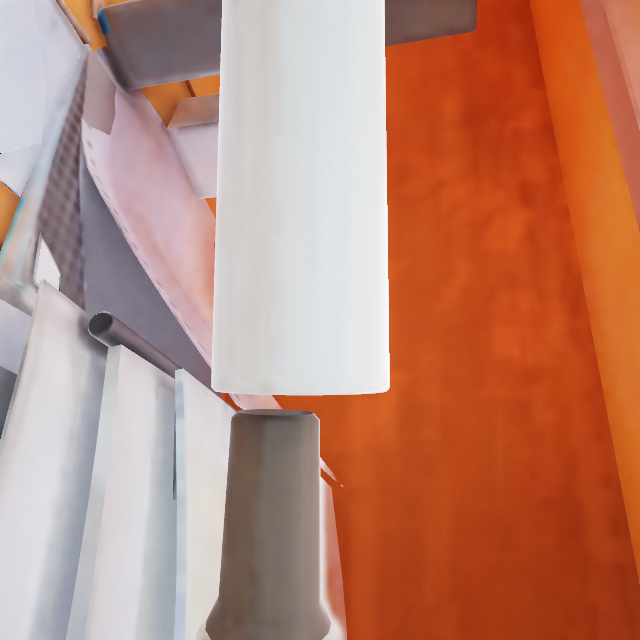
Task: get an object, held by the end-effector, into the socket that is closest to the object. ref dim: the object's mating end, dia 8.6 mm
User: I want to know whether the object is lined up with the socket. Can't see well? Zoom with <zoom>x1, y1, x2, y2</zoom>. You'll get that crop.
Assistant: <zoom>130, 250, 520, 640</zoom>
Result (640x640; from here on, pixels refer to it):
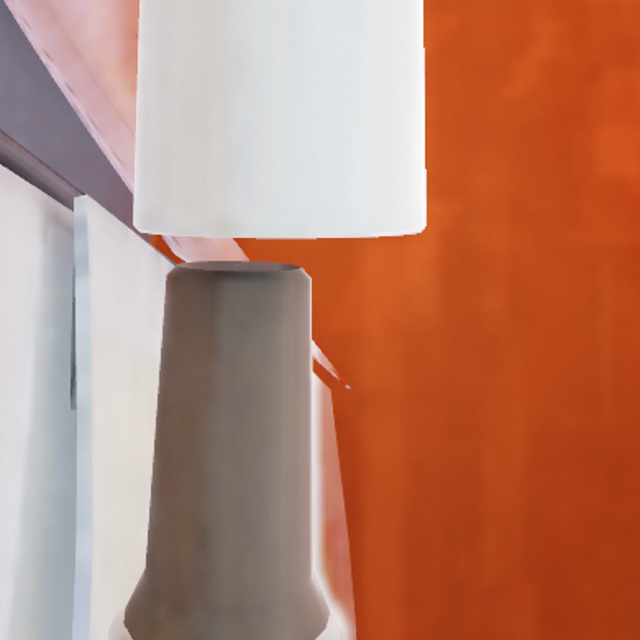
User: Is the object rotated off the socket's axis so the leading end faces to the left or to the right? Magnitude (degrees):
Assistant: 2° right
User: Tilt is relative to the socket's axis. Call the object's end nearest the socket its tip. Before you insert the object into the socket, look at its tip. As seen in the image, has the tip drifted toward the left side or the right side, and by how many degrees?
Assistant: The right side, 2 degrees
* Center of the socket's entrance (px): [280, 228]
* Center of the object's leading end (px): [239, 265]
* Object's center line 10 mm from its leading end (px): [233, 447]
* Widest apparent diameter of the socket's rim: 252 px
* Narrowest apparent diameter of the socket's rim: 11 px
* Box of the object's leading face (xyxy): [166, 260, 312, 272]
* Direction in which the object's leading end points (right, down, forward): [0.03, -1.00, 0.09]
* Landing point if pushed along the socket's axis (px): [239, 225]
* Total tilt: 2°
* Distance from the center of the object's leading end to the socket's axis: 5.1 mm
